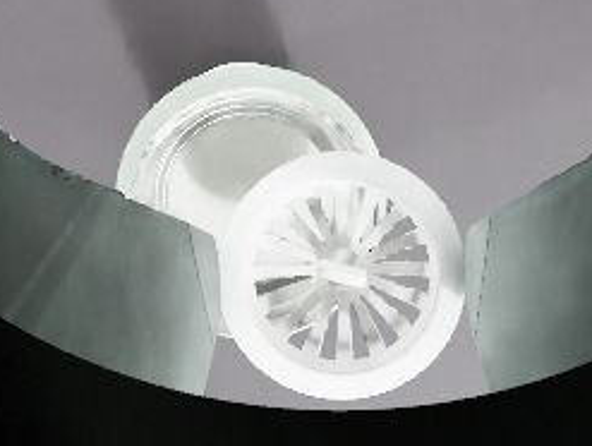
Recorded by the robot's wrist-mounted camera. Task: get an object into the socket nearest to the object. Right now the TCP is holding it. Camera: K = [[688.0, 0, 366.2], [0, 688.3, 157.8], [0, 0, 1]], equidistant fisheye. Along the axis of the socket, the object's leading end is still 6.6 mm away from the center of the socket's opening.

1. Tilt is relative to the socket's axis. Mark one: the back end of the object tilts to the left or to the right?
left

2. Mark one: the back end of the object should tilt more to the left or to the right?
right

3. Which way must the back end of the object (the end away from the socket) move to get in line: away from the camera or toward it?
Away from the camera

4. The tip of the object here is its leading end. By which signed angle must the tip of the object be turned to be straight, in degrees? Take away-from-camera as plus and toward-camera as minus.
-15°

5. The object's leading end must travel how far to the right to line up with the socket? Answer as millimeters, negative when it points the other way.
-13.2

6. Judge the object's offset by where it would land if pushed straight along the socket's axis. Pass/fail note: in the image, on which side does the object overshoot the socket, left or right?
Right

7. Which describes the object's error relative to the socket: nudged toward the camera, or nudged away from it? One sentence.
It's nudged away from the camera.

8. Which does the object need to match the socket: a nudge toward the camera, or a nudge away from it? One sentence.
It needs a nudge toward the camera.

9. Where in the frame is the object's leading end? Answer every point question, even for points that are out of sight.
(342, 268)

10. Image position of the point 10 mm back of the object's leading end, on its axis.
(341, 273)

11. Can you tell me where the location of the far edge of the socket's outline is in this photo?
(294, 328)

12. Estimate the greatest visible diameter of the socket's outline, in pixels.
241 px

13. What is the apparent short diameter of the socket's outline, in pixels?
234 px

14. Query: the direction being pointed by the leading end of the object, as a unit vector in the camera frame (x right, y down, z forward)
[-0.01, 0.07, 1.00]

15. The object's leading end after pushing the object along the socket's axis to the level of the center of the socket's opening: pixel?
(337, 259)

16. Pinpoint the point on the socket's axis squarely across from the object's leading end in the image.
(255, 230)
